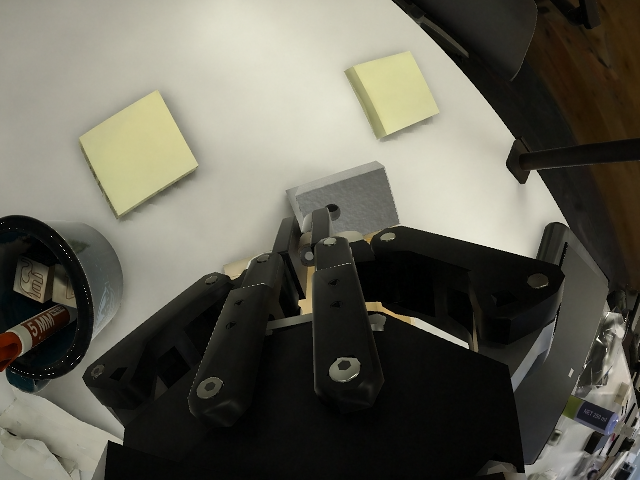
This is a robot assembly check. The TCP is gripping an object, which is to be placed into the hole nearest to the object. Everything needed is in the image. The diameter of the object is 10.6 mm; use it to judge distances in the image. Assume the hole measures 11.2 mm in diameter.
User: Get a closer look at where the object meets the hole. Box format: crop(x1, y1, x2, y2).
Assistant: crop(270, 170, 370, 270)
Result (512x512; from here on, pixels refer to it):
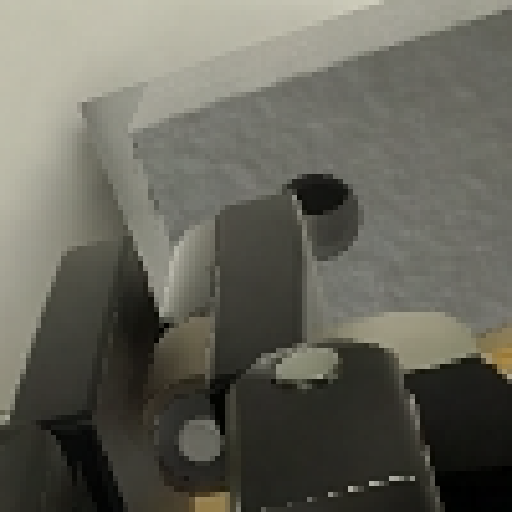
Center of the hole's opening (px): [316, 217]
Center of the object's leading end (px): [223, 267]
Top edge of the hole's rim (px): [316, 173]
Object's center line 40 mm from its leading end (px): [203, 420]
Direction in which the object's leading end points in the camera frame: [0.02, -0.36, 0.93]

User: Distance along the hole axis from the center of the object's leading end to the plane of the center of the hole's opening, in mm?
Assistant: Can't tell exactly when looking along the axis: roughly 30 to 52 mm. A look from the side would settle it.
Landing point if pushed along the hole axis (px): [234, 186]
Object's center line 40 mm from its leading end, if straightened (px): [204, 406]

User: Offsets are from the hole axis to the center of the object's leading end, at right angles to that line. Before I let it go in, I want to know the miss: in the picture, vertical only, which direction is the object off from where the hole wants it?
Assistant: Up

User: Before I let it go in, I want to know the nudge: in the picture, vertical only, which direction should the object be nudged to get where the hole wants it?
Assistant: Down

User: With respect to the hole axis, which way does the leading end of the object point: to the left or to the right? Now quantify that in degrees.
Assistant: 0 degrees

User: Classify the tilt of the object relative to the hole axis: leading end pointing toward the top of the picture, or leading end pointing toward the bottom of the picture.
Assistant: Up

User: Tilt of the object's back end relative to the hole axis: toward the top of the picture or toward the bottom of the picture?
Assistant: Down
